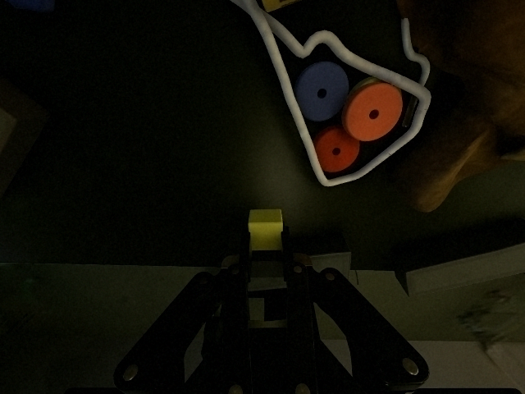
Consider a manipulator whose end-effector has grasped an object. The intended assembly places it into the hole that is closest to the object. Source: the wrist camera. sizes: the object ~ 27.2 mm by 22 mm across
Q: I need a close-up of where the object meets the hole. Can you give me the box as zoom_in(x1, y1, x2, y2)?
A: zoom_in(220, 190, 320, 290)
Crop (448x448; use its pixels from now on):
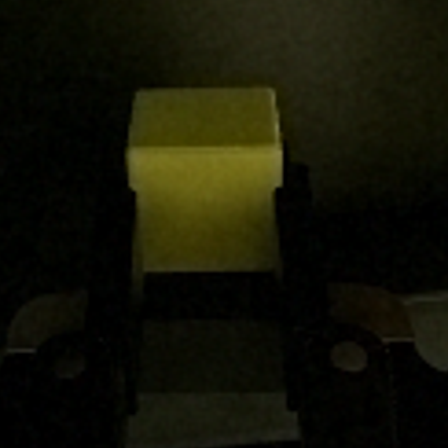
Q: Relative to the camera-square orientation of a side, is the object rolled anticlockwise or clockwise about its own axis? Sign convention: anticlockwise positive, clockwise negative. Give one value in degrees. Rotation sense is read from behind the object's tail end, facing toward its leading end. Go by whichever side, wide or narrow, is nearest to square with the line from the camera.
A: -2
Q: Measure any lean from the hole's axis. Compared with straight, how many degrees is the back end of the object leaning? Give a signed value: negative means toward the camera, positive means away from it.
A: +6°
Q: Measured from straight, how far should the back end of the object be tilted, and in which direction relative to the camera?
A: 6°, toward the camera
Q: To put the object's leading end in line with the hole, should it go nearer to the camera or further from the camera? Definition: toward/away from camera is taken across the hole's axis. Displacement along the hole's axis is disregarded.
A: further
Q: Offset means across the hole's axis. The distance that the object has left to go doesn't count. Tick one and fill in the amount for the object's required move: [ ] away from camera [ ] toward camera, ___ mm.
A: Away from camera, 8 mm
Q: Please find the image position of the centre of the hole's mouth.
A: (196, 232)
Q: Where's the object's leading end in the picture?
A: (208, 236)
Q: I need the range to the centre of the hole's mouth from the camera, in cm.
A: 19.0 cm
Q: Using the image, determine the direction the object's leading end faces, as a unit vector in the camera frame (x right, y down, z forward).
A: [0.04, 0.89, 0.44]
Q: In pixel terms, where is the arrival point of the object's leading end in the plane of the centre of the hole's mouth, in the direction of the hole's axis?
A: (209, 260)
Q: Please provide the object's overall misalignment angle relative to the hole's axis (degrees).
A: 6 degrees
